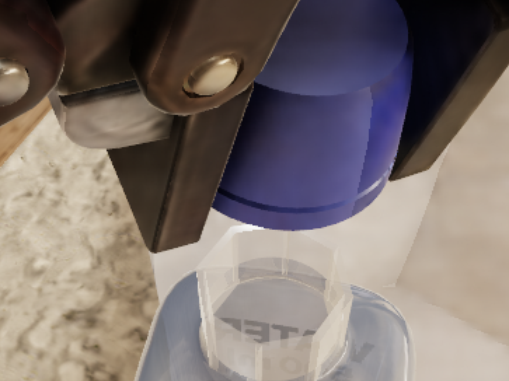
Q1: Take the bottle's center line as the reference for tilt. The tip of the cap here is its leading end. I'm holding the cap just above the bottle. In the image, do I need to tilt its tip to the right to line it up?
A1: Yes
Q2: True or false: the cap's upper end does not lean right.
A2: false
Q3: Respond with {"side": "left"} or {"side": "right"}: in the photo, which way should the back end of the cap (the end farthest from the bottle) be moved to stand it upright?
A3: {"side": "left"}
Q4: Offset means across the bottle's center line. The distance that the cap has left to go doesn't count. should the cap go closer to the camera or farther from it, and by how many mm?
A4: closer to the camera, 4.7 mm
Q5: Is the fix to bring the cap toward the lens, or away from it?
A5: Toward the lens, 4.7 mm.
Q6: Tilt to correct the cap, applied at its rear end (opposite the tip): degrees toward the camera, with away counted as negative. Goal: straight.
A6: 2°
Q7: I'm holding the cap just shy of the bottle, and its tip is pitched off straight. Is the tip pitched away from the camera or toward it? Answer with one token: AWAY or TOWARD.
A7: TOWARD
